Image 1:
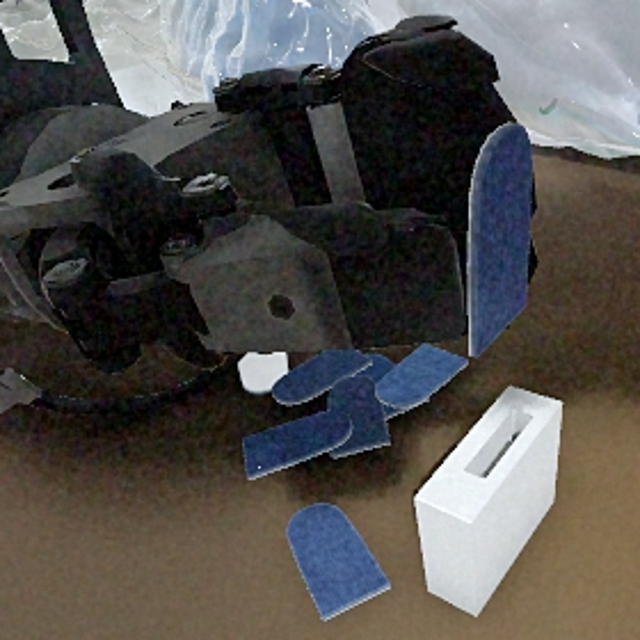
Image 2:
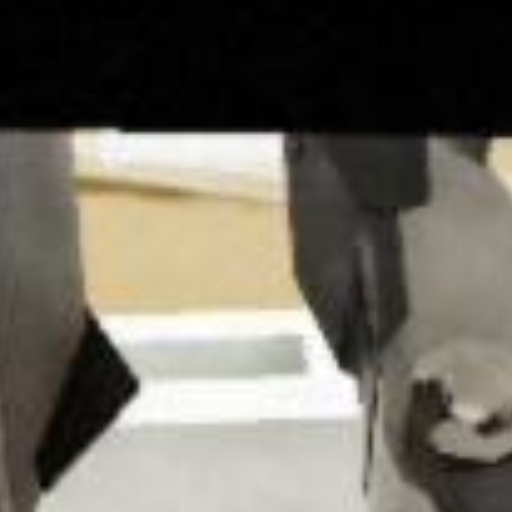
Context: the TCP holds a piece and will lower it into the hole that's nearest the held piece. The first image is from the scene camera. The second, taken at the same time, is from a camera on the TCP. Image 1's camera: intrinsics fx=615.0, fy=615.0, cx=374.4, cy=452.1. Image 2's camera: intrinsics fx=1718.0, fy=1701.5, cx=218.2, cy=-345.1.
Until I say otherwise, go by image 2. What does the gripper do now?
It's lined up and straight, so push it straight in.
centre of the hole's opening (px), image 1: (499, 442)
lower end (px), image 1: (498, 330)
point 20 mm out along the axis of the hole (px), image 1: (499, 372)
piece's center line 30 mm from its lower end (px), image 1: (501, 173)
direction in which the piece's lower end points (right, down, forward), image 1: [0.13, 0.69, 0.71]
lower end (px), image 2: (196, 156)
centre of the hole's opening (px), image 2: (200, 359)
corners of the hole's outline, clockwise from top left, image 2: (93, 342), (305, 334), (309, 376), (92, 385)
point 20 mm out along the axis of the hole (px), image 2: (195, 229)
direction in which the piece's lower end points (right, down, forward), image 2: [0.01, 0.89, 0.46]
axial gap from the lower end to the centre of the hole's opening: 30.3 mm
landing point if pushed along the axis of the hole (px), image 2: (203, 359)
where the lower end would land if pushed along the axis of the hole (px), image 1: (498, 443)
